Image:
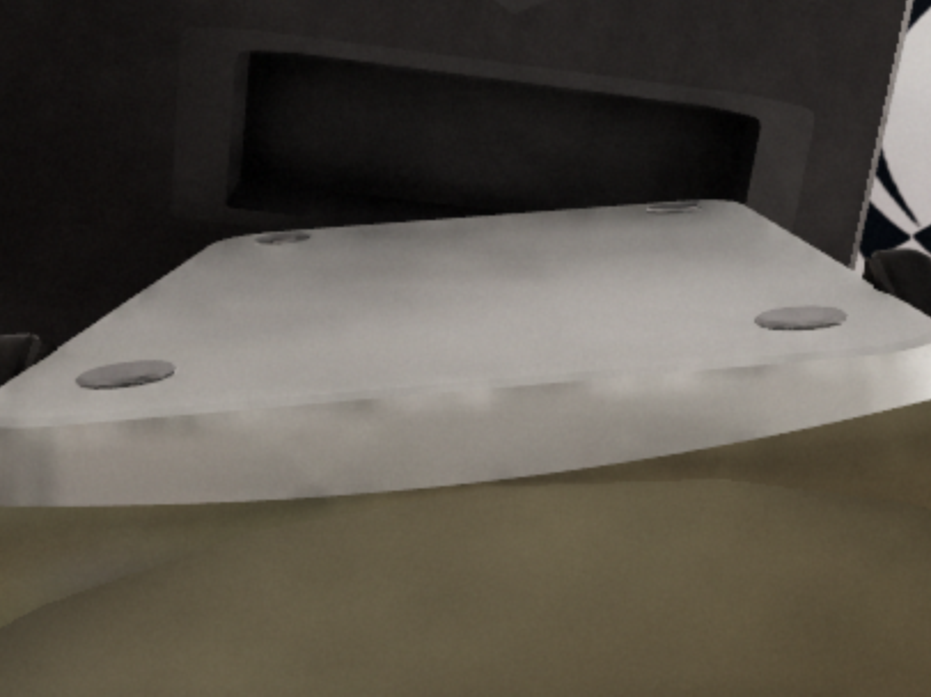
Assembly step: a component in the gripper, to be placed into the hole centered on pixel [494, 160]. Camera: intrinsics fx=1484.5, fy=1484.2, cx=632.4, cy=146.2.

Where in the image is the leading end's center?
(487, 294)
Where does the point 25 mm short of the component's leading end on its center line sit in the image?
(486, 328)
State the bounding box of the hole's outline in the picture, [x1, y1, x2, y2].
[225, 45, 763, 267]
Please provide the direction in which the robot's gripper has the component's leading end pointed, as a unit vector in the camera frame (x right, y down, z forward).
[-0.09, -0.06, 0.99]
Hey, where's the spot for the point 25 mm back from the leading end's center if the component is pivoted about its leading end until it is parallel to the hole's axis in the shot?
(479, 383)
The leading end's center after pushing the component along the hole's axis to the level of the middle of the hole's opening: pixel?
(488, 274)
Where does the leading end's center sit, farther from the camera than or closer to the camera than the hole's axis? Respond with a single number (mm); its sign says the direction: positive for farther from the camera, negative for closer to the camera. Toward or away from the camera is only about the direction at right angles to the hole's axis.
16.8
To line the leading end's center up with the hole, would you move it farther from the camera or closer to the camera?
closer
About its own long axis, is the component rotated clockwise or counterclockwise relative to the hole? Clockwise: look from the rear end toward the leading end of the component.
counterclockwise
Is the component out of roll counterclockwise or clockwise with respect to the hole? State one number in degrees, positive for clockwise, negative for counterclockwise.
-11.3
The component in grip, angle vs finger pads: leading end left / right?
right
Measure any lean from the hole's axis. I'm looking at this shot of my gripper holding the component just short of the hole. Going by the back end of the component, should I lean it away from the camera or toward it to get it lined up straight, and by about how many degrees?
Away from the camera, 15.7°
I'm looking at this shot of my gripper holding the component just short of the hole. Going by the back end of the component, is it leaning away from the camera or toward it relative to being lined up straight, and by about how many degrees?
Toward the camera, 15.7°
